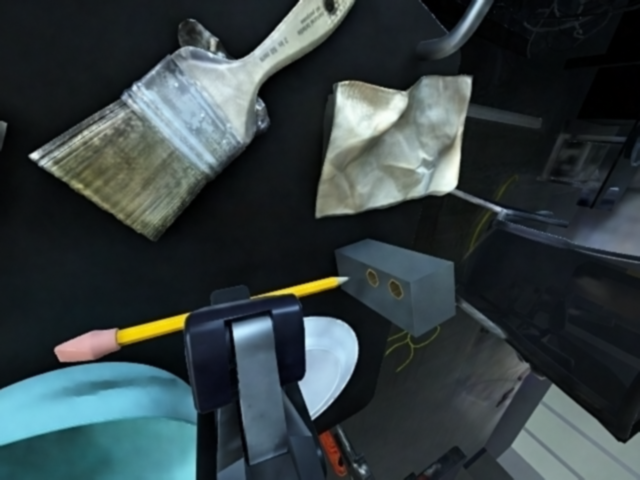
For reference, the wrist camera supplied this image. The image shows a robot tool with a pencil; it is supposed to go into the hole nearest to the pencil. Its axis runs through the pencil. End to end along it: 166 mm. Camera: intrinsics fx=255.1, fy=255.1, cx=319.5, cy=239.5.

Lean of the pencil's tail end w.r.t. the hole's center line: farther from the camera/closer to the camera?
Closer
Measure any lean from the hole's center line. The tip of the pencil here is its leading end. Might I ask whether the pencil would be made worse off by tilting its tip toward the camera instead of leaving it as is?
No
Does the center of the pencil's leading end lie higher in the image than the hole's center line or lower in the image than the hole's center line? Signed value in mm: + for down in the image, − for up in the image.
-7
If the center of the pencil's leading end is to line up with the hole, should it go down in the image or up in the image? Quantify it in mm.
7 mm down
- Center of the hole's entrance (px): (372, 278)
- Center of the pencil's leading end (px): (350, 277)
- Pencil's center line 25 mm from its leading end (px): (322, 285)
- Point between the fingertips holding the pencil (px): (230, 300)
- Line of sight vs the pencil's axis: 57.8 degrees
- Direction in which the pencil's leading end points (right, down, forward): [0.88, -0.15, 0.46]
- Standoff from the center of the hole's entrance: 18 mm
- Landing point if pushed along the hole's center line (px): (369, 270)
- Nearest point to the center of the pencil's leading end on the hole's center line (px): (353, 286)
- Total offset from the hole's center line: 7 mm
